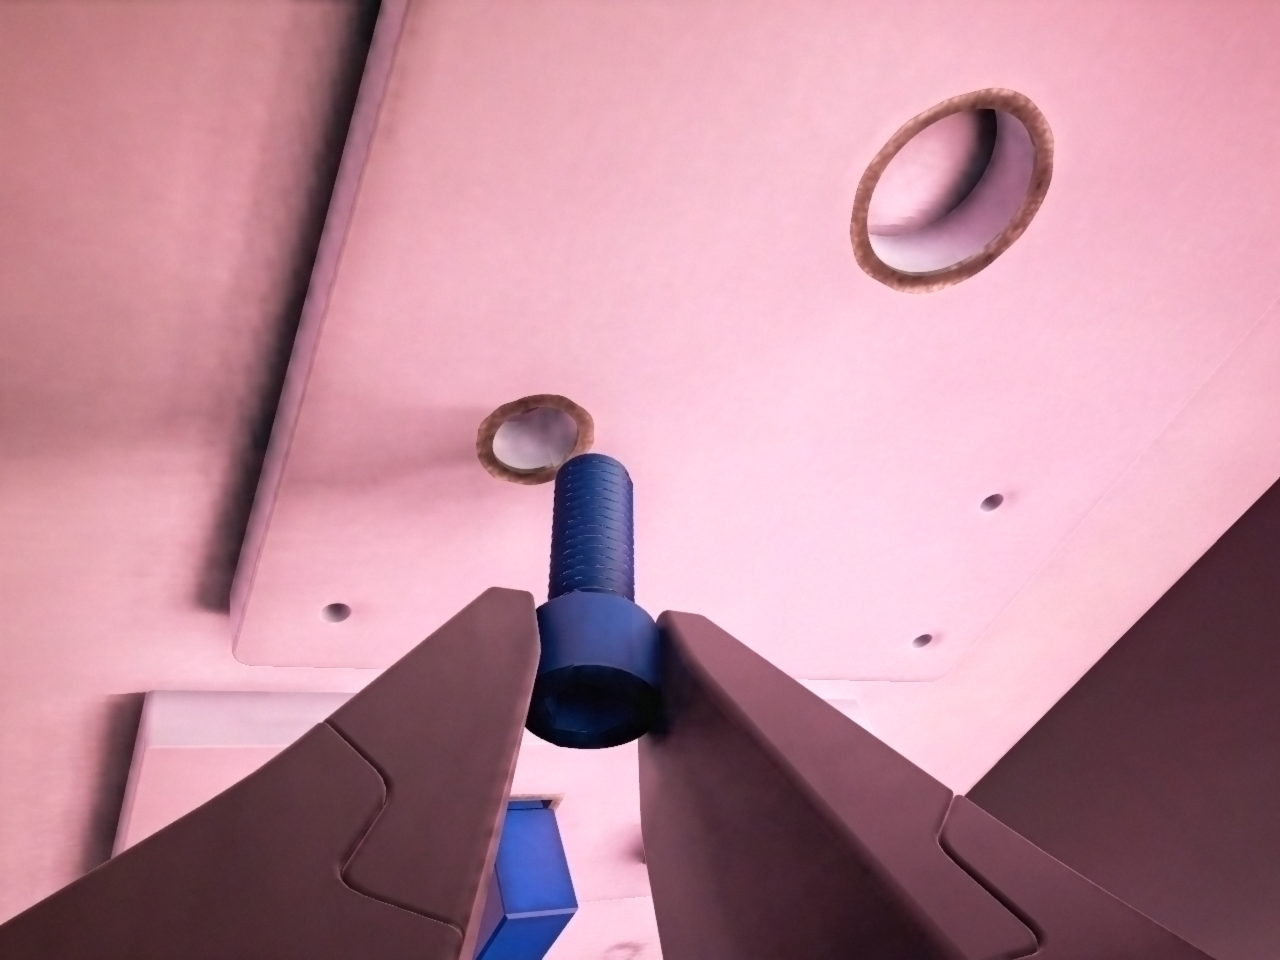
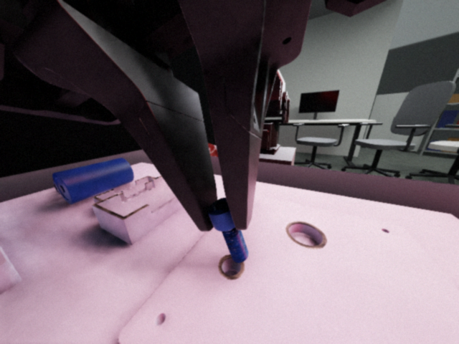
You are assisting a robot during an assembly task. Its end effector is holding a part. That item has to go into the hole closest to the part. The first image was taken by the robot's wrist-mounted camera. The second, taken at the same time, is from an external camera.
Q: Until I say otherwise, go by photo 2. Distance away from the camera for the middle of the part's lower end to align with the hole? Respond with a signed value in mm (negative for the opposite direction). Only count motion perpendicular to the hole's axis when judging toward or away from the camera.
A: 0
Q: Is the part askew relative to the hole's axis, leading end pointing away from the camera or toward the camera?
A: toward
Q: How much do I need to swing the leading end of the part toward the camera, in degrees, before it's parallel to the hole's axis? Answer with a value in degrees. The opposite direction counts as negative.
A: -2
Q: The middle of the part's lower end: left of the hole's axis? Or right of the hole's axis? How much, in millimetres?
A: right, 4 mm
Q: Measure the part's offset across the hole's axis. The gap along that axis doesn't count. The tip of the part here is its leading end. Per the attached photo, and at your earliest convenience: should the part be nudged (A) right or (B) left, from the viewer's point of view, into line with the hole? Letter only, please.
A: B
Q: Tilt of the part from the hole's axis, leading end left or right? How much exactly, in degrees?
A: right, 16 degrees
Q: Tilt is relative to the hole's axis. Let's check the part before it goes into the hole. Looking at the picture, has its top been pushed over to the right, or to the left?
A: Left
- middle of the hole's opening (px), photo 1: (536, 441)
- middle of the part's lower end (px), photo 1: (593, 482)
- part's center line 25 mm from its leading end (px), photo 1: (589, 681)
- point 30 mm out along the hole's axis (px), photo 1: (611, 664)
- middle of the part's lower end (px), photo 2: (240, 255)
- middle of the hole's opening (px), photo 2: (231, 265)
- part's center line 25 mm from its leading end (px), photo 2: (224, 211)
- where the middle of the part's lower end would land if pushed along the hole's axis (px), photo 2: (240, 266)
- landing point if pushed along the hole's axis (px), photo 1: (576, 435)
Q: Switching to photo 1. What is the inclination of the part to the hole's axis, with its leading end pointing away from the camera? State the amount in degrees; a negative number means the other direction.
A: +5
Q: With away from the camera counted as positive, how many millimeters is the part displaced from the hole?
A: 1 mm
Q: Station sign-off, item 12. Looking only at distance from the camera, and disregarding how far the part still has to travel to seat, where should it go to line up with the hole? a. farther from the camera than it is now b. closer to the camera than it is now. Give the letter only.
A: b
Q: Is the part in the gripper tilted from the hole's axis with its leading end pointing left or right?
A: right
